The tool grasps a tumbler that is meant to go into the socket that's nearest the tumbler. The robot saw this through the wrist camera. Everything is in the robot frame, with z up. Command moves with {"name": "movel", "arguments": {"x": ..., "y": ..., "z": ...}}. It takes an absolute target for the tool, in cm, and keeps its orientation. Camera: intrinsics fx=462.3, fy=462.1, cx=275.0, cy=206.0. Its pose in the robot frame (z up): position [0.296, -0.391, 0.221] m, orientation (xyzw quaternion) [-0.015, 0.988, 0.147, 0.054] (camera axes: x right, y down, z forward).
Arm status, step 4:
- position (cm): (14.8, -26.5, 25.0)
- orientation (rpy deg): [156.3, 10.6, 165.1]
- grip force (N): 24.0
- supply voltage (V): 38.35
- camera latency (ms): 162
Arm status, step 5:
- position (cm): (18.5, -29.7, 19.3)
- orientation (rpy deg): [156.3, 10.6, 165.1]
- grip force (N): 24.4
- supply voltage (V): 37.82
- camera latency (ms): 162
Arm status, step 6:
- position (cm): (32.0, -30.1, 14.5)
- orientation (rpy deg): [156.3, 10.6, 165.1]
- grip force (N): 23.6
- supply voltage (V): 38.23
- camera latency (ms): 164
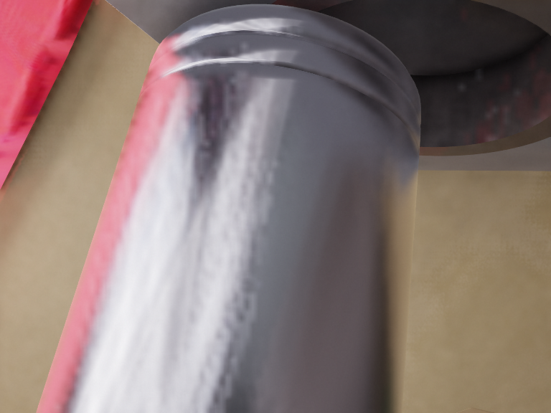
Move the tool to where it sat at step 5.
{"name": "movel", "arguments": {"x": 18.5, "y": -29.7, "z": 19.3}}
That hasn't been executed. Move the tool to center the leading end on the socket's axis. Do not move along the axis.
{"name": "movel", "arguments": {"x": 29.2, "y": -29.7, "z": 14.6}}
